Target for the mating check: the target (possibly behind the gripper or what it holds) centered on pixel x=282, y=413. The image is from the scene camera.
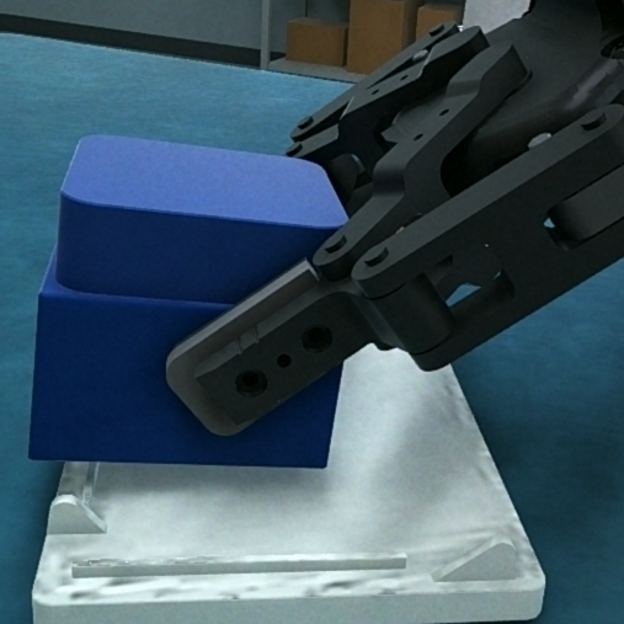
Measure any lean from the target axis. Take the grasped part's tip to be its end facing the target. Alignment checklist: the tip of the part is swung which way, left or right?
left
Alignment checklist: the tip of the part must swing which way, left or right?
right
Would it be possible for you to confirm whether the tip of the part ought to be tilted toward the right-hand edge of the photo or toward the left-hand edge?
It ought to be tilted toward the right-hand edge.
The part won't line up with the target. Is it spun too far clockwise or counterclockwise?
It's spun 2° too far counterclockwise.
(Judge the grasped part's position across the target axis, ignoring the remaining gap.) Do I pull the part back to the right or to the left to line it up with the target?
right
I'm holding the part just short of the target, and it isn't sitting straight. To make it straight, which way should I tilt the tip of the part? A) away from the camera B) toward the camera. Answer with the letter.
A
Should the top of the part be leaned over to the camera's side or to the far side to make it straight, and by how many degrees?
To the camera's side, 2 degrees.
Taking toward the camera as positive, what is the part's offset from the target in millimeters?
4.0 mm
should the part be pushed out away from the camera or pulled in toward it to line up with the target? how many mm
pushed out away from the camera, 4.0 mm
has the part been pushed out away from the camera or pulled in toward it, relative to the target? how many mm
pulled in toward the camera, 4.0 mm
